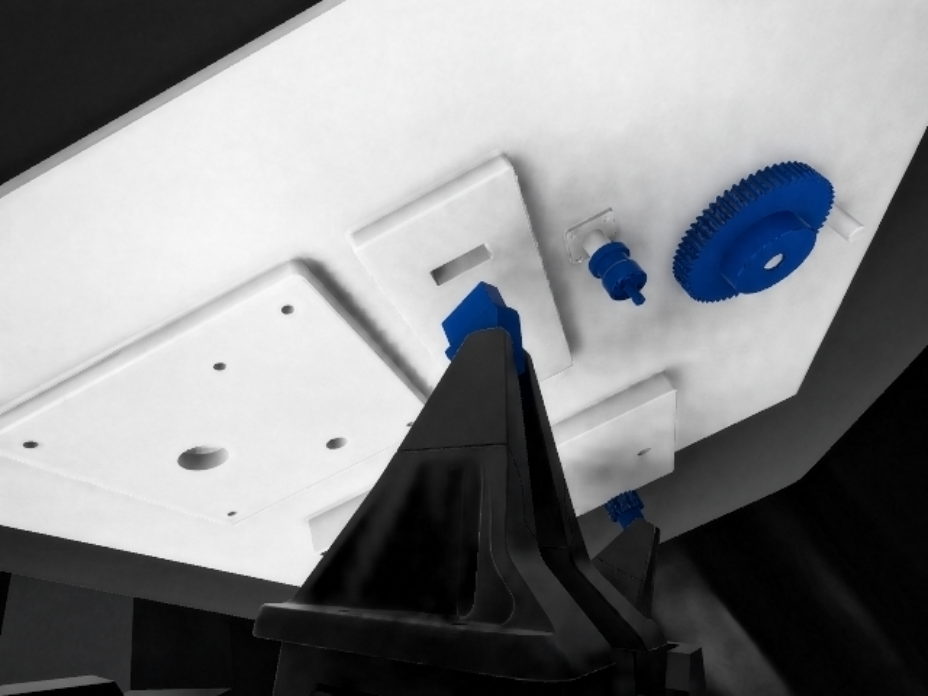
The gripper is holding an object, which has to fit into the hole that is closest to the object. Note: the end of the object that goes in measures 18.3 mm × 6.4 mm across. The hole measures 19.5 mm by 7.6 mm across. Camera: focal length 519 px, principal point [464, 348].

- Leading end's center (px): [468, 305]
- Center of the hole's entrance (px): [461, 265]
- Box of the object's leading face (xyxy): [440, 280, 497, 328]
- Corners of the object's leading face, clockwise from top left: [481, 280], [497, 287], [457, 328], [440, 323]
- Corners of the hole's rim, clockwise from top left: [429, 272], [486, 242], [493, 258], [438, 286]
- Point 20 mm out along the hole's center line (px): [484, 310]
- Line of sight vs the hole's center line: 46°
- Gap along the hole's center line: 19 mm
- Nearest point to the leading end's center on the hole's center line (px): [483, 308]
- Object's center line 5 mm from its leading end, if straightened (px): [474, 318]
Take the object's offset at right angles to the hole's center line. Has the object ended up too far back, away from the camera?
No
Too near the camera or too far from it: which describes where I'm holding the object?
Too near the camera.
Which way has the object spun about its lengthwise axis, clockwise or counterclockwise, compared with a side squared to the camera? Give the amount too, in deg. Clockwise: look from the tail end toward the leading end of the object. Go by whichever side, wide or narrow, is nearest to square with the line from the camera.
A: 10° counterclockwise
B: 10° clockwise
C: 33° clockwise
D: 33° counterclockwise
D
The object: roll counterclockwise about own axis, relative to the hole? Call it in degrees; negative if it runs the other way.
30
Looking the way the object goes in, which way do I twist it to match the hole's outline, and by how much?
Clockwise, 30°
